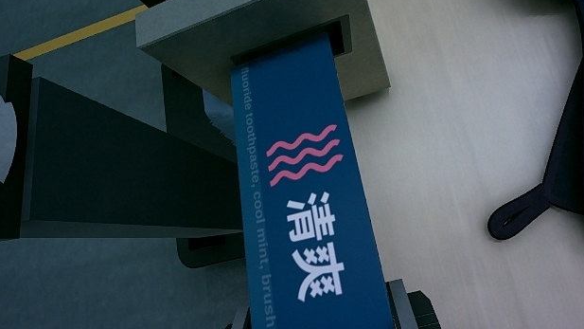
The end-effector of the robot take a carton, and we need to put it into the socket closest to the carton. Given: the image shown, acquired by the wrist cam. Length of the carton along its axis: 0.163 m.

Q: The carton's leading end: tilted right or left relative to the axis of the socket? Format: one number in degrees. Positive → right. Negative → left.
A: 1
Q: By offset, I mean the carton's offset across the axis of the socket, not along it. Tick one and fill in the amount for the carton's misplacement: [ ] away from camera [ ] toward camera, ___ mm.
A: Away from camera, 1.9 mm
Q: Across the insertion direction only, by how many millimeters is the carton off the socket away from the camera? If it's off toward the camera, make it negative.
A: +1.9 mm
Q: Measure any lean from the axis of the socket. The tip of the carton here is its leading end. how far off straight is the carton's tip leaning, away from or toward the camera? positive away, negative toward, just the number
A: +10°
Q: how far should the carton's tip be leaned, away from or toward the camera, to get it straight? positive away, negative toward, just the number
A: -10°
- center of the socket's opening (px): [293, 54]
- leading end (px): [283, 67]
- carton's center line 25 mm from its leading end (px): [289, 108]
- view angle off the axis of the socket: 59°
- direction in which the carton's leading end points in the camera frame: [-0.13, -0.90, 0.41]
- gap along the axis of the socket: 5.5 mm
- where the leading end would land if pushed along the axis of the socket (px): [281, 58]
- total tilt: 10°
